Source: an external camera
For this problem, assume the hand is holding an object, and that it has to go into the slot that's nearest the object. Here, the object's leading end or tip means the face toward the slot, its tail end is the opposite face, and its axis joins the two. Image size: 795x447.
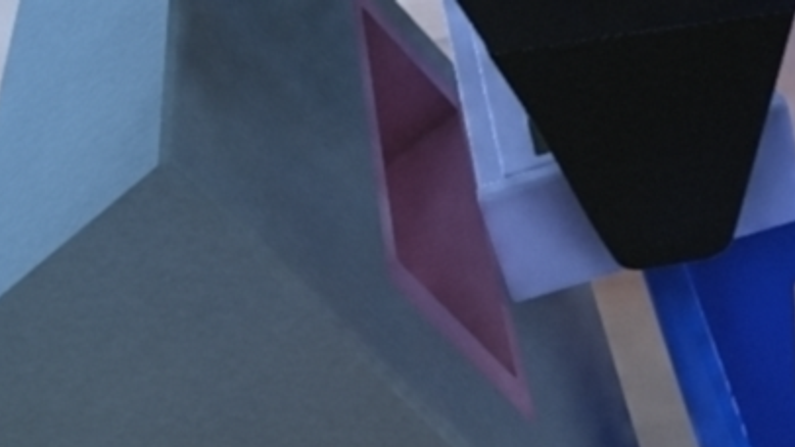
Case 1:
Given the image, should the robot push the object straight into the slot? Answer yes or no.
No. Tilt the object's tail end 20 deg up in the image and 9 deg toward the camera, pivoting on its leading end. Move the object 1.9 mm down in the image and 14.6 mm toward the camera. Then slide it straight in.
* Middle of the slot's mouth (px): (431, 173)
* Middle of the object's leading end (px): (470, 123)
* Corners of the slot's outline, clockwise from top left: (360, 3), (457, 108), (517, 381), (396, 259)
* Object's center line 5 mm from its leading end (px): (509, 110)
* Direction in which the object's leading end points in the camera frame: [-0.93, 0.27, 0.25]
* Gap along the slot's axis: 4.0 mm
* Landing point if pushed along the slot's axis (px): (444, 143)
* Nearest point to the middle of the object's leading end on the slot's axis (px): (458, 152)
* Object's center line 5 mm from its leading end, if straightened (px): (502, 98)
